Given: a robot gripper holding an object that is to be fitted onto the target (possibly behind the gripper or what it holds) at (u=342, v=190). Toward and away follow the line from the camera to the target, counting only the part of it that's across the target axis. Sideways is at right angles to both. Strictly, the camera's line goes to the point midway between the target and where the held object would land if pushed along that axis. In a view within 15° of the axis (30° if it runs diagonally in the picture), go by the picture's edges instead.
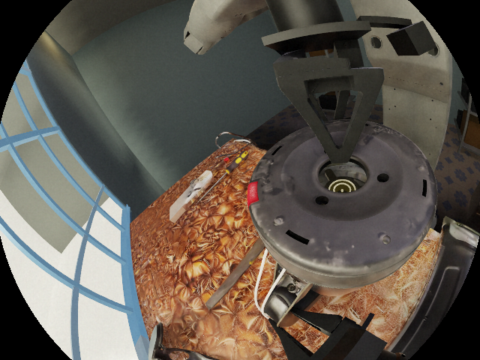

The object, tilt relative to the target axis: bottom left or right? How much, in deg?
Right, 0.3°
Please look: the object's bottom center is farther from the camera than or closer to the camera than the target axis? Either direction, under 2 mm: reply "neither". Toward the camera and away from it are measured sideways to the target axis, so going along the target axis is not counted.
Closer
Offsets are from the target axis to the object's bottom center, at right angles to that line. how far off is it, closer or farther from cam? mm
closer, 5 mm
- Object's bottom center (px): (342, 192)
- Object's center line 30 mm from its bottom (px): (342, 164)
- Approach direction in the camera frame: [0.41, 0.70, 0.59]
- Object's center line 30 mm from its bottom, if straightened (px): (342, 164)
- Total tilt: 0.4°
